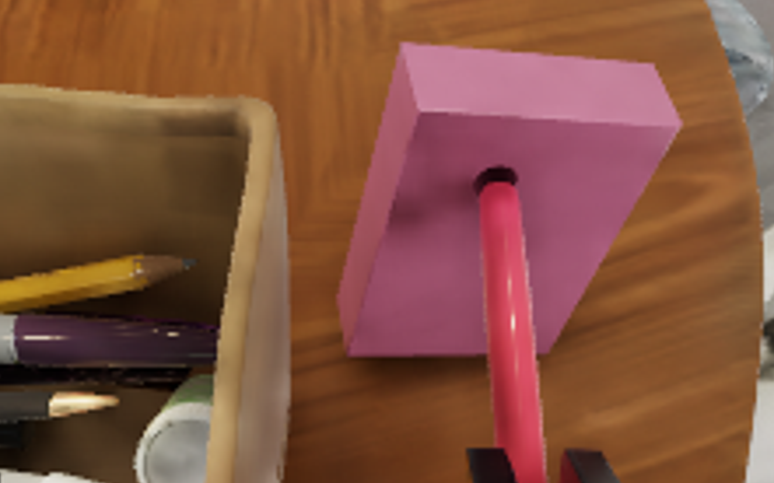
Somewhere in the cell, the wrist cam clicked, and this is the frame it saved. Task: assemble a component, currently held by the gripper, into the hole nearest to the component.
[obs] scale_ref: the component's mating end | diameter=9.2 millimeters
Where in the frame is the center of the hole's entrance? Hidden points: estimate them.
[495, 182]
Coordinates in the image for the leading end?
[498, 190]
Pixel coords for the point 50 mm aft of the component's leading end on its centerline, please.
[513, 374]
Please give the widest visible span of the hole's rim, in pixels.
46 px
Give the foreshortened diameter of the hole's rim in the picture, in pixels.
31 px
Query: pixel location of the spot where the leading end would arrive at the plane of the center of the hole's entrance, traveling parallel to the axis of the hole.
[495, 182]
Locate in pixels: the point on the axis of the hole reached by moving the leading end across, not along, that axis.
[497, 190]
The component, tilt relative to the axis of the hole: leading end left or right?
Right
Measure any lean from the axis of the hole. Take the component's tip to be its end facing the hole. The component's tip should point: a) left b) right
a
